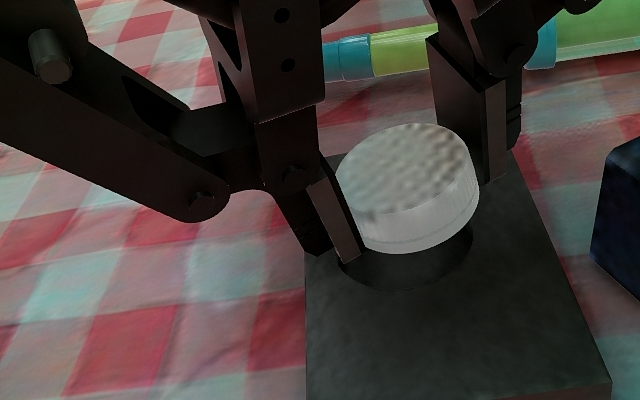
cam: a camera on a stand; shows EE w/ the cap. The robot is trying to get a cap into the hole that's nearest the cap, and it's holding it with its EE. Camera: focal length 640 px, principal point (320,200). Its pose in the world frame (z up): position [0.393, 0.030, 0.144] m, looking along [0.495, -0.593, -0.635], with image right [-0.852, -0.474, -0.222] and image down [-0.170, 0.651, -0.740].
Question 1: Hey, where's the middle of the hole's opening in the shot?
(401,235)
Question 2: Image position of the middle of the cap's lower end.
(411,202)
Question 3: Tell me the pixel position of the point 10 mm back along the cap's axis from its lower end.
(401,175)
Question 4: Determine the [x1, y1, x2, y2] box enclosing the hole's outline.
[332, 189, 473, 289]
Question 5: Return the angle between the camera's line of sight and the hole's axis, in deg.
45.8 degrees
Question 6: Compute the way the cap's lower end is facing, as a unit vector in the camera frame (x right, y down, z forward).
[0.34, 0.70, 0.63]
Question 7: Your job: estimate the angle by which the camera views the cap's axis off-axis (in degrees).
47.7 degrees
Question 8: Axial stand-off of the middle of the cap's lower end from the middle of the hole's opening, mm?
14.7 mm
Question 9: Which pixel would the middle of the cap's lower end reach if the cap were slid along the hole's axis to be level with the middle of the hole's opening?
(418,241)
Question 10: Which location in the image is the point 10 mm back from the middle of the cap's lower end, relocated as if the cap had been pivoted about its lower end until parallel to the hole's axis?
(406,173)
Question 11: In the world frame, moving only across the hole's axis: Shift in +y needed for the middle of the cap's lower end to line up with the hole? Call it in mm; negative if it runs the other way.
-0.9
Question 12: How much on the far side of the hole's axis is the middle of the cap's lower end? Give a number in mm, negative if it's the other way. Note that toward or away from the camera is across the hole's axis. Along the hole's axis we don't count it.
-3.6
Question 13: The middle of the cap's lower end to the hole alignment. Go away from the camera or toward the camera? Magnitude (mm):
Away, 3.6 mm
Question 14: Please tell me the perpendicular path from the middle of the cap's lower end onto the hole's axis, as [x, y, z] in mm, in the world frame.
[5.5, -0.9, 0.0]
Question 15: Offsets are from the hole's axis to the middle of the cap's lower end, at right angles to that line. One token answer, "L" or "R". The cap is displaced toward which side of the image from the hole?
R
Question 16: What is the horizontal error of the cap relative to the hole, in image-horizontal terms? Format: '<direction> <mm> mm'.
right 4.3 mm
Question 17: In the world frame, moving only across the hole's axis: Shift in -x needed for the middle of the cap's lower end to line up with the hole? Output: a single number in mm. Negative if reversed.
-5.5
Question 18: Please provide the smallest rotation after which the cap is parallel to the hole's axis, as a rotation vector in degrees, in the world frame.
[5, -6, 0]
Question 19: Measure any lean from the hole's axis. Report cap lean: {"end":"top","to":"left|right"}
{"end":"top","to":"left"}
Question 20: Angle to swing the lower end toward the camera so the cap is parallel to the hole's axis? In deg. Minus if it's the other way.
1.1
